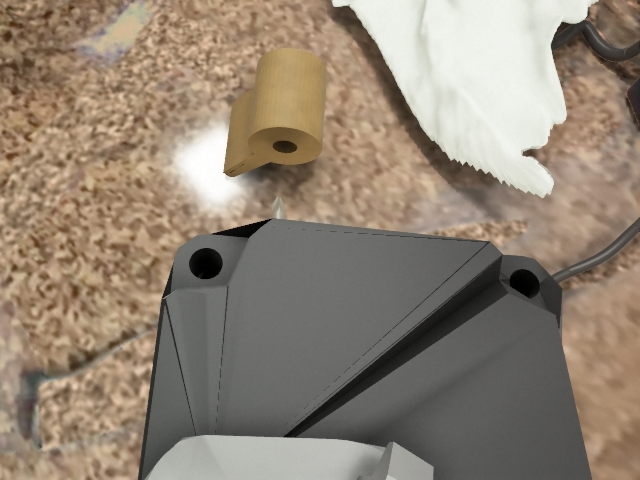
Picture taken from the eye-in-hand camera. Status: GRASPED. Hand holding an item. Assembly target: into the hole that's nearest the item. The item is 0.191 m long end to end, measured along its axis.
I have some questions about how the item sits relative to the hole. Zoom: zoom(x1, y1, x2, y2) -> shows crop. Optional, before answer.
zoom(220, 130, 340, 250)
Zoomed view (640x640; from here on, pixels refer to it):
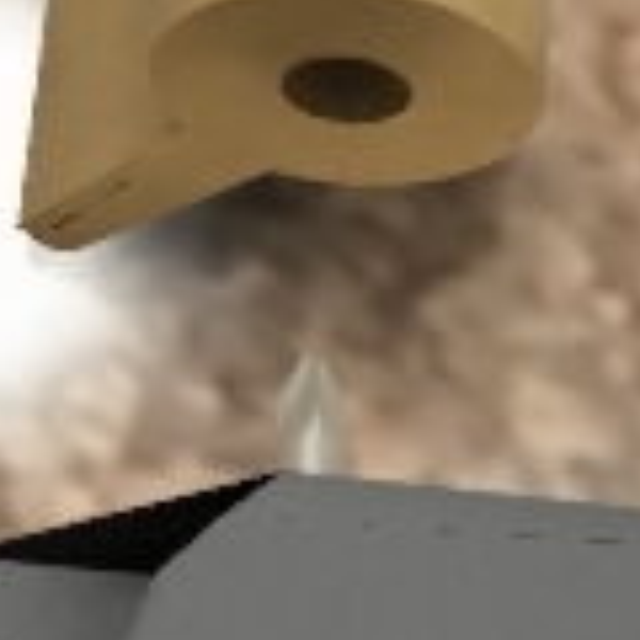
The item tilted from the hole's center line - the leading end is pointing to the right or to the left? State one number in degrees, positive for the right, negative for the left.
-3
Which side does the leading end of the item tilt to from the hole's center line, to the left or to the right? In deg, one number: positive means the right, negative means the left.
-3
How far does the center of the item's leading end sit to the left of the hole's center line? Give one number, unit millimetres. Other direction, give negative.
+1
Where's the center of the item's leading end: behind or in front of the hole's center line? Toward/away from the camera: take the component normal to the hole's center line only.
in front
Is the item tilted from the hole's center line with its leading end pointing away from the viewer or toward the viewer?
away
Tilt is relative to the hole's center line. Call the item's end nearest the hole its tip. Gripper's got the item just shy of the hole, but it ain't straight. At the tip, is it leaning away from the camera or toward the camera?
Away
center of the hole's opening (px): [346, 90]
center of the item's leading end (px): [313, 356]
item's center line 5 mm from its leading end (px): [312, 407]
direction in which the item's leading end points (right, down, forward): [-0.03, -0.79, 0.61]
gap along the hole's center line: 25 mm
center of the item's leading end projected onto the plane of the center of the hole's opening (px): [341, 61]
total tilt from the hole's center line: 17 deg
